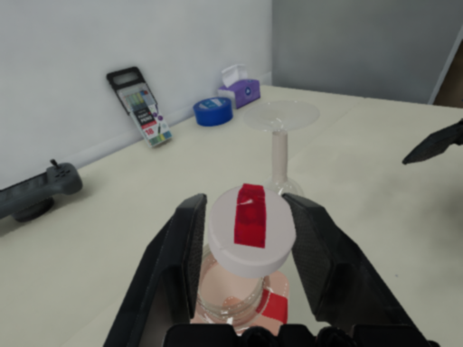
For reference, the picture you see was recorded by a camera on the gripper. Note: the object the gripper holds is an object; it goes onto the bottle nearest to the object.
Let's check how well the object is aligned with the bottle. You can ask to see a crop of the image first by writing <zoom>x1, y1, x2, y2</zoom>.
<zoom>120, 117, 350, 347</zoom>
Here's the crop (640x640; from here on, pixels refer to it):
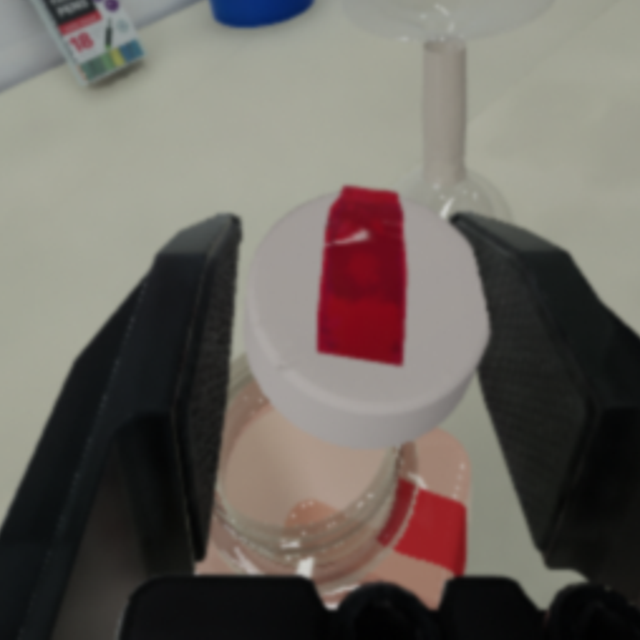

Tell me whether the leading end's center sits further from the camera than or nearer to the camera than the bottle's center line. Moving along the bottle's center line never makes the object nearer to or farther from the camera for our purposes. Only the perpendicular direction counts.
Further

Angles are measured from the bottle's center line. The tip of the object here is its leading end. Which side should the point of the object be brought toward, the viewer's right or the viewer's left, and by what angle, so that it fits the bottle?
The viewer's right, 7°

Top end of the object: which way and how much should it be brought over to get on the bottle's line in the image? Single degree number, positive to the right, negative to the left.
-7°

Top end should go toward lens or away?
away

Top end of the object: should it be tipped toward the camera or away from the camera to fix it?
away

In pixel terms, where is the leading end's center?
x=360, y=323

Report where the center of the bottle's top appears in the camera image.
x=294, y=420

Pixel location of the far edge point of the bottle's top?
x=281, y=334

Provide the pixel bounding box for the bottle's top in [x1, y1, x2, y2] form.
[192, 332, 398, 536]

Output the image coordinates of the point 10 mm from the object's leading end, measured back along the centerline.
x=366, y=297

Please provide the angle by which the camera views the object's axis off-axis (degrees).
25

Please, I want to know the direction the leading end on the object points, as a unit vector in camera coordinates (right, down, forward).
[-0.03, 0.64, 0.76]

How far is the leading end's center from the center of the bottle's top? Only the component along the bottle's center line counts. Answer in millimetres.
10.2 mm

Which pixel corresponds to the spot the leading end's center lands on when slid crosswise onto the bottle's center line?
x=284, y=387

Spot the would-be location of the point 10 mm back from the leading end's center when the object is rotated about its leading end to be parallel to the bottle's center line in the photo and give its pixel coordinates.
x=355, y=286

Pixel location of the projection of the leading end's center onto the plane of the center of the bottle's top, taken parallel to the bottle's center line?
x=365, y=357
